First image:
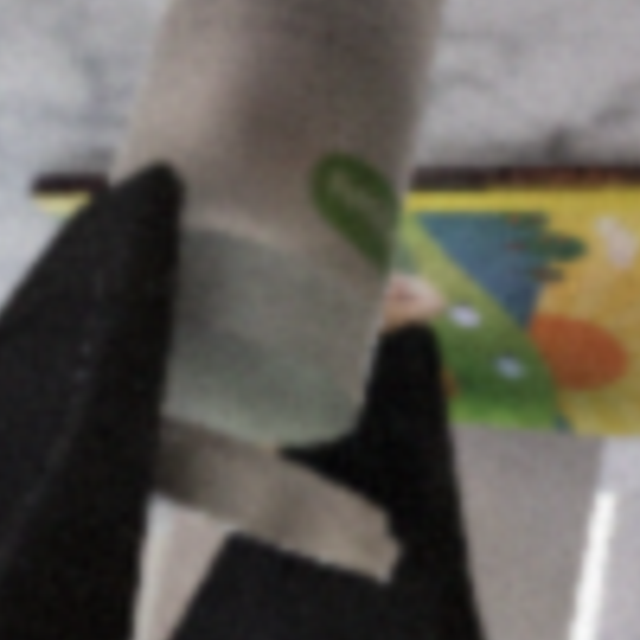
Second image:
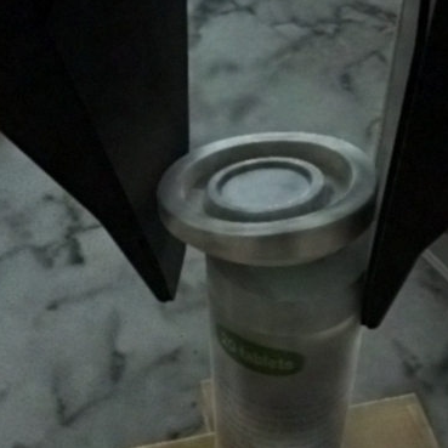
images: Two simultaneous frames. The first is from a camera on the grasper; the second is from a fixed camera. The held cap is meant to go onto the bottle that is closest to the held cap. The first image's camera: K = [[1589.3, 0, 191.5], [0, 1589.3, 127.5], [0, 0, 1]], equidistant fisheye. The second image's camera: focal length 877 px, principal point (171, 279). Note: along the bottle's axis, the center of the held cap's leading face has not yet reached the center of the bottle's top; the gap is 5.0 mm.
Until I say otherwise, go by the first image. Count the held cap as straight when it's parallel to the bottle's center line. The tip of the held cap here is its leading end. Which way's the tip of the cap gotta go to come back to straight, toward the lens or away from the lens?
Away

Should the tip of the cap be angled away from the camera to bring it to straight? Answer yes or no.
yes

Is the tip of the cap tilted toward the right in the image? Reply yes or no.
yes

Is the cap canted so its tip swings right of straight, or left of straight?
Right

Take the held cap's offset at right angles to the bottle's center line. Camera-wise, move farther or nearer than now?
Nearer

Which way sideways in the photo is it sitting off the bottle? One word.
right

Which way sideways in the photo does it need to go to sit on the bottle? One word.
left
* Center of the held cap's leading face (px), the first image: (228, 453)
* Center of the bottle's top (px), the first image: (207, 387)
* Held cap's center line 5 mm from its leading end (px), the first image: (209, 504)
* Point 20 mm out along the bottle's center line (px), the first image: (152, 594)
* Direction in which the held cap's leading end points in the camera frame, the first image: [0.35, -0.89, 0.29]
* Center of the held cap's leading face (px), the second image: (266, 214)
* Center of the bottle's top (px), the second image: (289, 234)
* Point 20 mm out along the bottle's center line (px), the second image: (294, 142)
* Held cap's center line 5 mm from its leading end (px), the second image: (267, 187)
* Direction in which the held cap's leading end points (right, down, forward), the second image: [0.06, 0.80, 0.60]
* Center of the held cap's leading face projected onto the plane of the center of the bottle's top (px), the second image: (266, 235)
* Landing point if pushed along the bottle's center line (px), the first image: (241, 403)
